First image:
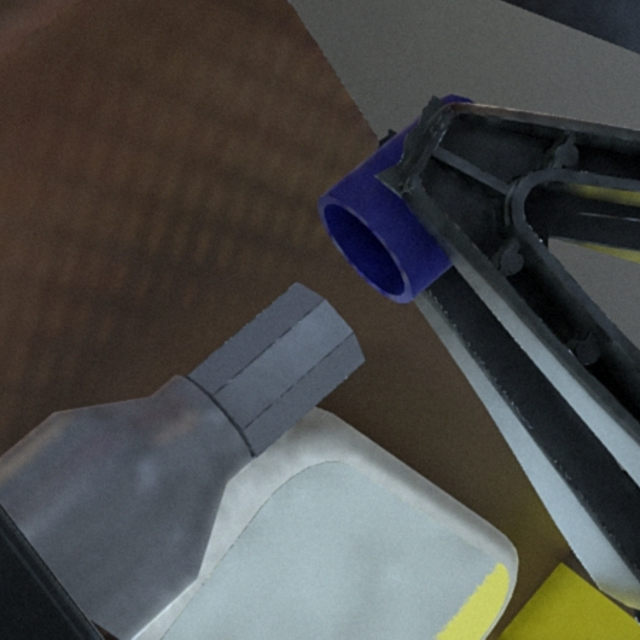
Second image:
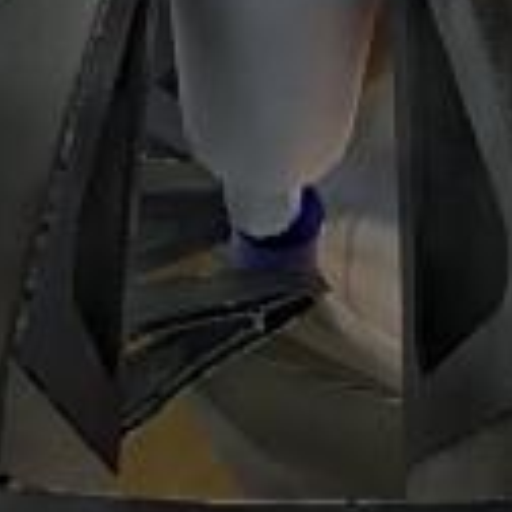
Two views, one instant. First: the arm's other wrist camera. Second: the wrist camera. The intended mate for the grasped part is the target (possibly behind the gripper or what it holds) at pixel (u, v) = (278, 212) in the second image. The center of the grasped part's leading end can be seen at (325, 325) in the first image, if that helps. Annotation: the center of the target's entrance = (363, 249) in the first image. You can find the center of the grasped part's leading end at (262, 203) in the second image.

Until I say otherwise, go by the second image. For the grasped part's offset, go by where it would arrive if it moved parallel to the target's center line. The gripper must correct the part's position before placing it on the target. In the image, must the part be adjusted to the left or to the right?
To the right
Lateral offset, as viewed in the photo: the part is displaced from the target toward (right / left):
Left
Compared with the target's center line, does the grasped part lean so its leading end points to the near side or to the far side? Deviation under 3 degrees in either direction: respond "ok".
far side
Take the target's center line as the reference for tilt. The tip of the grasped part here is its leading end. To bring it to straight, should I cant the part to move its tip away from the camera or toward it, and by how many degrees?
Tip toward the camera, 5°
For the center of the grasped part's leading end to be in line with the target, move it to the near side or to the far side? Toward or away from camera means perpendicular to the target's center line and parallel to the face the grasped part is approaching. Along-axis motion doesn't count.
far side
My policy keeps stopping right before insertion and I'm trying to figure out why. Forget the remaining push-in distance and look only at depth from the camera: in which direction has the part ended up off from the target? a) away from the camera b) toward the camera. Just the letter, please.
b
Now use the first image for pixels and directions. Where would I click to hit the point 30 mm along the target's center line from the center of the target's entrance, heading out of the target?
(187, 395)
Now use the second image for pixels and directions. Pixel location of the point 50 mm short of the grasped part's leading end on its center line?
(267, 53)
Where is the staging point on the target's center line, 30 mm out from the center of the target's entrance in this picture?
(285, 128)
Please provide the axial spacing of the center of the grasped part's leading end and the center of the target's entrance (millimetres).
11.2 mm
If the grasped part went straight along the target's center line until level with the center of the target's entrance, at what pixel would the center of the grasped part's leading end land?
(260, 231)
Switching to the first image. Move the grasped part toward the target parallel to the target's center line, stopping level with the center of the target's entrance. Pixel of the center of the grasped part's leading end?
(391, 270)
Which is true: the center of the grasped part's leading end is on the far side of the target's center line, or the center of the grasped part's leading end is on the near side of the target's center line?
near side
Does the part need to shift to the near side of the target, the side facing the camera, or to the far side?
far
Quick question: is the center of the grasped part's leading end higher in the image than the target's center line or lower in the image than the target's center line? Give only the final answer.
lower
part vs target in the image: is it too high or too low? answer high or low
low
